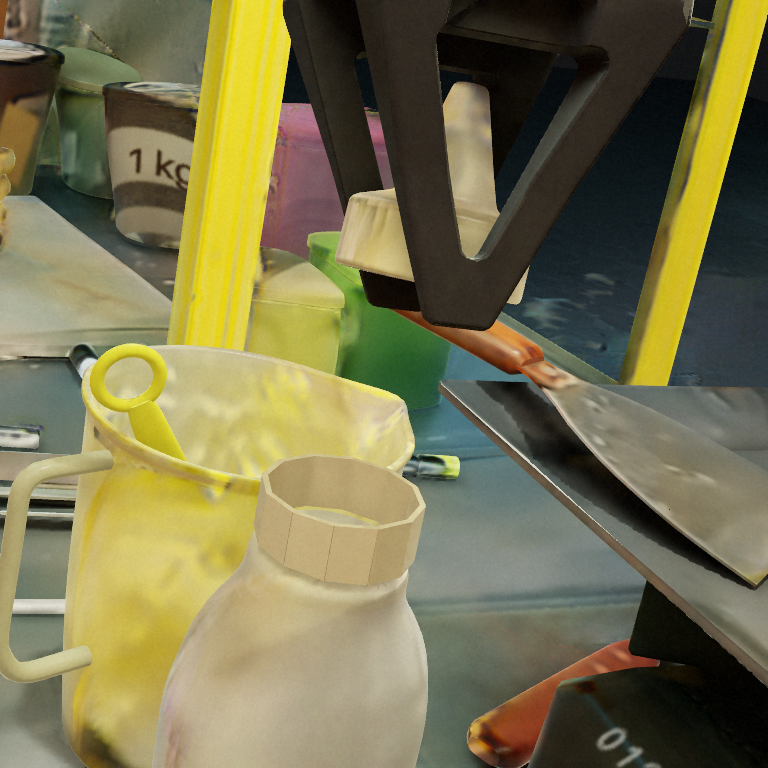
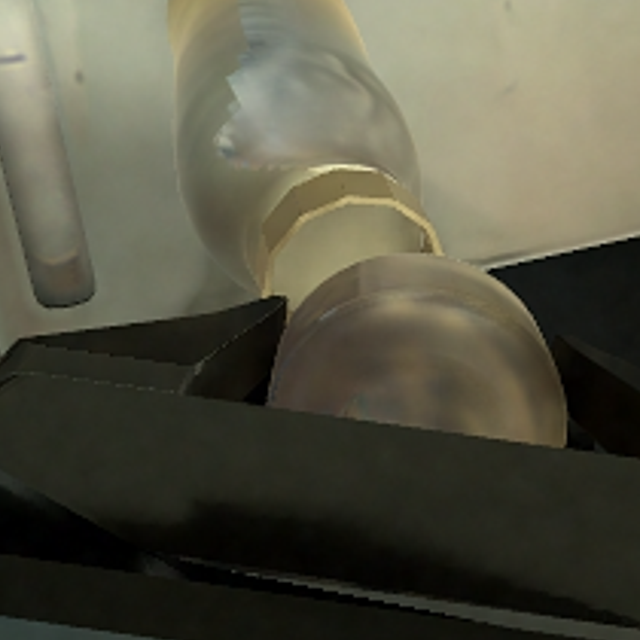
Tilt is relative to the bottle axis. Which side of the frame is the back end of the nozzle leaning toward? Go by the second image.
Left
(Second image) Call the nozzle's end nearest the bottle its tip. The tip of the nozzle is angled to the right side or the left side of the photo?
It is angled to the right side.
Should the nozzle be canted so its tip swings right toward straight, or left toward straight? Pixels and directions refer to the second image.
Left
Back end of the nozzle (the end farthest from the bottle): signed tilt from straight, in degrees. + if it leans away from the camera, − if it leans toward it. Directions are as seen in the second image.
-12°
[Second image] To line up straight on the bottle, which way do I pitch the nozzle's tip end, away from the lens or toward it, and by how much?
Toward the lens, 12°
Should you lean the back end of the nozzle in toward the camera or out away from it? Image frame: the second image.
away
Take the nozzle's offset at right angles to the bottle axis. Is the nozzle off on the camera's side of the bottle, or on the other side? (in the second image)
the camera's side
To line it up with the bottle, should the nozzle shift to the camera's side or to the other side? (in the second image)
the other side
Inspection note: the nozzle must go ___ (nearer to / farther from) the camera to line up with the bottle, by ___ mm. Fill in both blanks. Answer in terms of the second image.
Farther from, 10.9 mm
